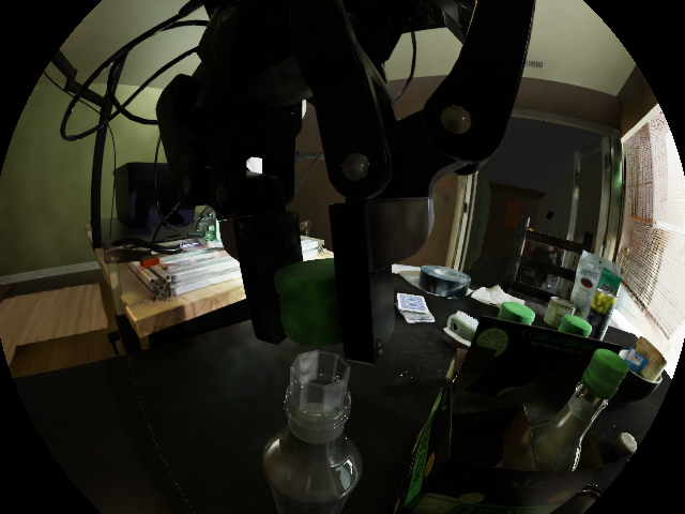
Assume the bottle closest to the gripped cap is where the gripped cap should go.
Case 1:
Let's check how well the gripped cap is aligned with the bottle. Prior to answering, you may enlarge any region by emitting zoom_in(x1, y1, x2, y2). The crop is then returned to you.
zoom_in(250, 230, 430, 410)
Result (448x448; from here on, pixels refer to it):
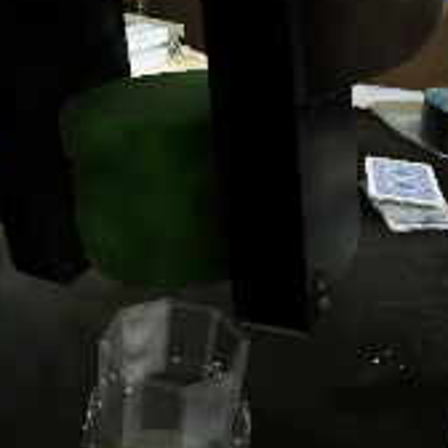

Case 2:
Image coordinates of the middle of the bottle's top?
(175, 342)

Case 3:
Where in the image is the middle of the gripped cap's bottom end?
(188, 233)

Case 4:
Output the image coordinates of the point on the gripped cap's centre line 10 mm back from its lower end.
(178, 155)

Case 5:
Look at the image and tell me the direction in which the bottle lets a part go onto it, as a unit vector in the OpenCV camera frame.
[-0.12, 0.96, 0.24]

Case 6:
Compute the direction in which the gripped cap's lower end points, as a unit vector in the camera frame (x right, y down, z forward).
[0.08, 0.98, 0.20]

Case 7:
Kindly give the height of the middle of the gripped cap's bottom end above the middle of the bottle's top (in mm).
17

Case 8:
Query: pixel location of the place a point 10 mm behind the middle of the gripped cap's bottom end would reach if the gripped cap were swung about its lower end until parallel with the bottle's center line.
(196, 157)

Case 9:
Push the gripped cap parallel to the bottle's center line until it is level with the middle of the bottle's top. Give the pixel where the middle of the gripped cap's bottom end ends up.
(177, 343)

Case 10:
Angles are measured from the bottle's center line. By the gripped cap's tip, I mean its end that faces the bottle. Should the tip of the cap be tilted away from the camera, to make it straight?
Yes

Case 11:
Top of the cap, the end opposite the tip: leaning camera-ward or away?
Away

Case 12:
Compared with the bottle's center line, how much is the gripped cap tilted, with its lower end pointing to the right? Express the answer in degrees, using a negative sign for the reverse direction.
11

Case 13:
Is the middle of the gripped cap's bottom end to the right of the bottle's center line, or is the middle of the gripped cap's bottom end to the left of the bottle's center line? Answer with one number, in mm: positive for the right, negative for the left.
0

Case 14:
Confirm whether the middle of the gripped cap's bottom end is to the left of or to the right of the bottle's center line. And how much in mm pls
0 mm
